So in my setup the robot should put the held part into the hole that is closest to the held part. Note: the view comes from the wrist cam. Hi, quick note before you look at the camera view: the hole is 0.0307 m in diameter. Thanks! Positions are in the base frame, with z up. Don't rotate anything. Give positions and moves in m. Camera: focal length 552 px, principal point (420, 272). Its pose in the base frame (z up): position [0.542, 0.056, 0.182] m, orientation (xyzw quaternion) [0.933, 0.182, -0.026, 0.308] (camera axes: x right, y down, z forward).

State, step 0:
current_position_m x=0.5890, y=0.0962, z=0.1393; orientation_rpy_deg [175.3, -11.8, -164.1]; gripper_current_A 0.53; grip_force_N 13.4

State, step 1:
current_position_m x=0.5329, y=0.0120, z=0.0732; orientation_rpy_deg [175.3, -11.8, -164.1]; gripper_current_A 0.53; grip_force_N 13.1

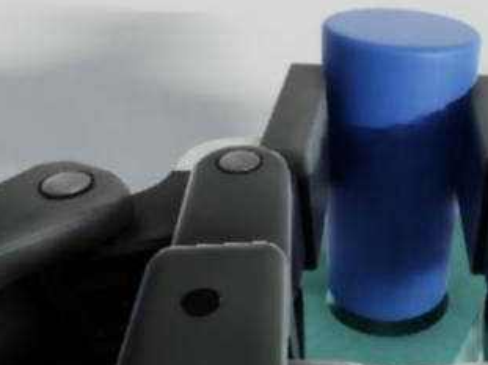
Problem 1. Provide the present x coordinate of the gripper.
0.5329
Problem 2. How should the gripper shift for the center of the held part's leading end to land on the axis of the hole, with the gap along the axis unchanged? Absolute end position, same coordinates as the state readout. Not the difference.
x=0.5333, y=0.0121, z=0.0734
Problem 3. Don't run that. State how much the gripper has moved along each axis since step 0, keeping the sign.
x=-0.0561, y=-0.0842, z=-0.0661
